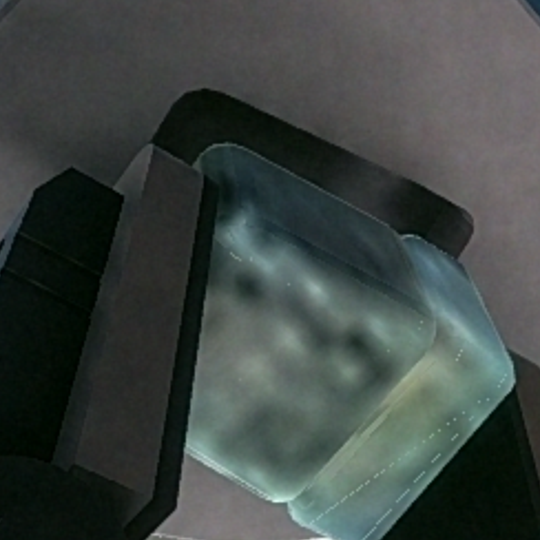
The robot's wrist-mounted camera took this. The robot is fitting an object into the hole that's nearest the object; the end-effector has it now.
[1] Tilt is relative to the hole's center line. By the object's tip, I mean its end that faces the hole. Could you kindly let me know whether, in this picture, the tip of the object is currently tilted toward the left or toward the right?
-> The tip is tilted toward the right.

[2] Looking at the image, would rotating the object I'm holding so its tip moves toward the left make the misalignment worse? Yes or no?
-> No

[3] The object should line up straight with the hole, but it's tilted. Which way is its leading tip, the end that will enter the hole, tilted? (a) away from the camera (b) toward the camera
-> b

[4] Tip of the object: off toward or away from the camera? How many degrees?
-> Toward, 5.8°

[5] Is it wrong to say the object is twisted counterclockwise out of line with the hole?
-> Yes

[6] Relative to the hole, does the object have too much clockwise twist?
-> Yes.

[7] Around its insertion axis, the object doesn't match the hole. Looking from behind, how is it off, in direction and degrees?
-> Clockwise by 3.9°
